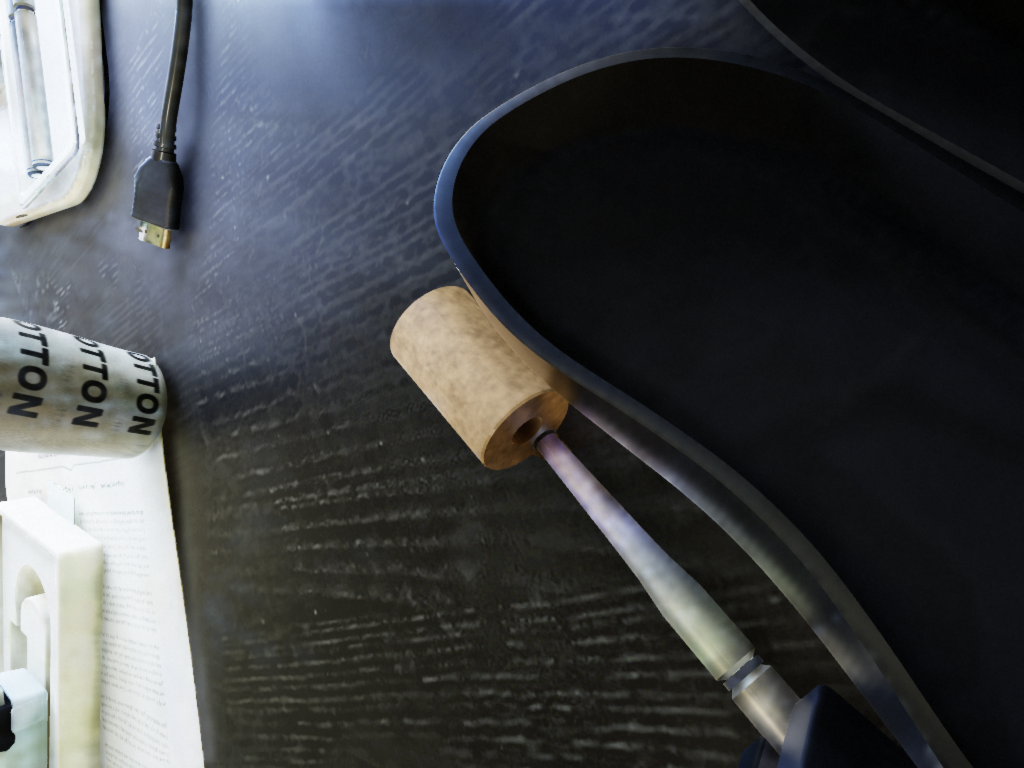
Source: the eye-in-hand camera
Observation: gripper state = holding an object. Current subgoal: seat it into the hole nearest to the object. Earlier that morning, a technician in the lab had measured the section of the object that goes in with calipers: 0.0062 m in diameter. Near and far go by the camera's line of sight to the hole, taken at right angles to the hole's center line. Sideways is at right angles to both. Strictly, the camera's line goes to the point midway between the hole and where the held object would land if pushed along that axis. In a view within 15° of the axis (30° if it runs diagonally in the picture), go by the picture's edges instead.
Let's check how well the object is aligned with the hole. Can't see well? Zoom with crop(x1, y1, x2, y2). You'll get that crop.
crop(490, 360, 670, 540)
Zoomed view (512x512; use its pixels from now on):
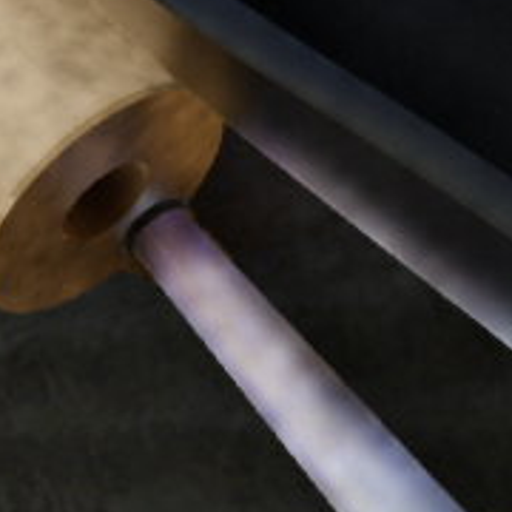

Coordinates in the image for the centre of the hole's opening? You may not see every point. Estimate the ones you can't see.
(105, 203)

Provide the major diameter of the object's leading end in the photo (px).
80

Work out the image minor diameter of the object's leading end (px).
30

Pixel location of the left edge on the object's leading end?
(120, 249)

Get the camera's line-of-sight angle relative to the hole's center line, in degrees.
65.3

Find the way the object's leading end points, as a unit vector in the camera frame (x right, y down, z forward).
[-0.58, -0.68, 0.45]

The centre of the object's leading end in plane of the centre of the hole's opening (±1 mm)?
yes

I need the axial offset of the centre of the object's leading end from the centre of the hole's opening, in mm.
0

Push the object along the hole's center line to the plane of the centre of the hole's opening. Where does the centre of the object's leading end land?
(148, 220)

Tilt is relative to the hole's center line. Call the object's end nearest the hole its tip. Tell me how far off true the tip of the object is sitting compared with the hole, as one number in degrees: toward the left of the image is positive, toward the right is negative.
-1.7°

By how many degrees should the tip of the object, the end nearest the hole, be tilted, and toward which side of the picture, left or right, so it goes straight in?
1.7° to the left

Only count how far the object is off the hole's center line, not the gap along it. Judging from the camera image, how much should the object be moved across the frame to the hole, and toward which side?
2 mm toward the left

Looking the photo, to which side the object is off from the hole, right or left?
Right

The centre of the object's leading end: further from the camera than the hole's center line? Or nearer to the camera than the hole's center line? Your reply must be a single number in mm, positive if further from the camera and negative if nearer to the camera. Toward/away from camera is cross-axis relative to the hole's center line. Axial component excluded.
8

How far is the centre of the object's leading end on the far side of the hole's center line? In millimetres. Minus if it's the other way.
8
